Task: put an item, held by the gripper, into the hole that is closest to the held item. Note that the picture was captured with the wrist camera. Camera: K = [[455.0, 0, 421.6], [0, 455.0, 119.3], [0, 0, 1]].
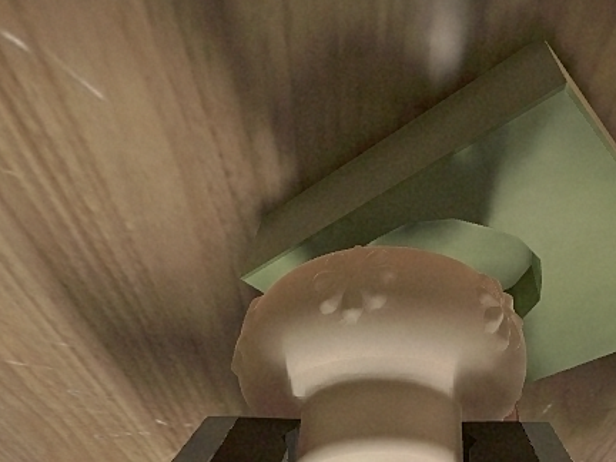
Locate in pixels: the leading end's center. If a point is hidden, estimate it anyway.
(386, 315)
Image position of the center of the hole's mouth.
(442, 289)
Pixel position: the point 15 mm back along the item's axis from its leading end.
(383, 395)
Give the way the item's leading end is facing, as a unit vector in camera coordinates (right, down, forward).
[-0.02, -0.58, 0.82]
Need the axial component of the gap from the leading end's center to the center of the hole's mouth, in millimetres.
21.3
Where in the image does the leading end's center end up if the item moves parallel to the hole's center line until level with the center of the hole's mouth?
(391, 233)
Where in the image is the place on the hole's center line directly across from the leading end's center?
(447, 371)
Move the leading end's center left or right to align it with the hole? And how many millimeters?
12.9 mm right
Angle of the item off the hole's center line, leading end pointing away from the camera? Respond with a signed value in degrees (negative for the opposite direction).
-1
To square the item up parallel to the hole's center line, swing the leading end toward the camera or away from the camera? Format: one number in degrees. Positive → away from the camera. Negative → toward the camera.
1
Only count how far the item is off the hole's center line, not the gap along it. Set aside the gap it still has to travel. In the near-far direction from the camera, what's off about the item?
It's too near the camera.
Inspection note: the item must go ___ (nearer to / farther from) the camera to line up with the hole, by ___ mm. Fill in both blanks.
Farther from, 22.2 mm
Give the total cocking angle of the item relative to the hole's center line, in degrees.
1
